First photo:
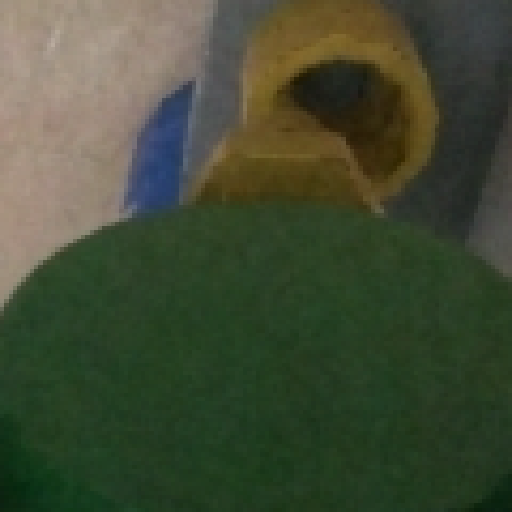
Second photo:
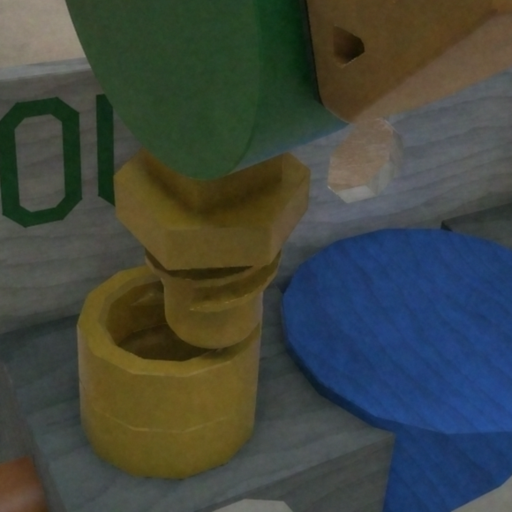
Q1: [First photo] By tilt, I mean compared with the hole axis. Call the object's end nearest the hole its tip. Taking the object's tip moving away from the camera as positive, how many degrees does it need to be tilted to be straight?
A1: -6°
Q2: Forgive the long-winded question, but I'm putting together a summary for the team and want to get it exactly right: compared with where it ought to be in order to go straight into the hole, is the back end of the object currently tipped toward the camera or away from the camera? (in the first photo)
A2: Toward
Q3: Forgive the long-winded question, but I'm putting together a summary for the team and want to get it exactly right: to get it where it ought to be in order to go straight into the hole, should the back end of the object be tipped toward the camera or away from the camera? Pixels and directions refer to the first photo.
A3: Away
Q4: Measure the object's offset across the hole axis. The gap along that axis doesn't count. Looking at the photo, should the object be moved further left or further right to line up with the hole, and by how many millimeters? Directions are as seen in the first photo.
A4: Further right, 8.8 mm
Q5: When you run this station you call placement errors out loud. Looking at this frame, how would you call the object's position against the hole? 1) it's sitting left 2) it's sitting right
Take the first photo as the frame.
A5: 1
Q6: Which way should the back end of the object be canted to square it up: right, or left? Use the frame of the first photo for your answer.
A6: It should be canted right.
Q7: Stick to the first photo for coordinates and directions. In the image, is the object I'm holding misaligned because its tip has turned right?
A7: Yes
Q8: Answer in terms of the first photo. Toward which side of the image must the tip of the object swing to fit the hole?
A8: Left
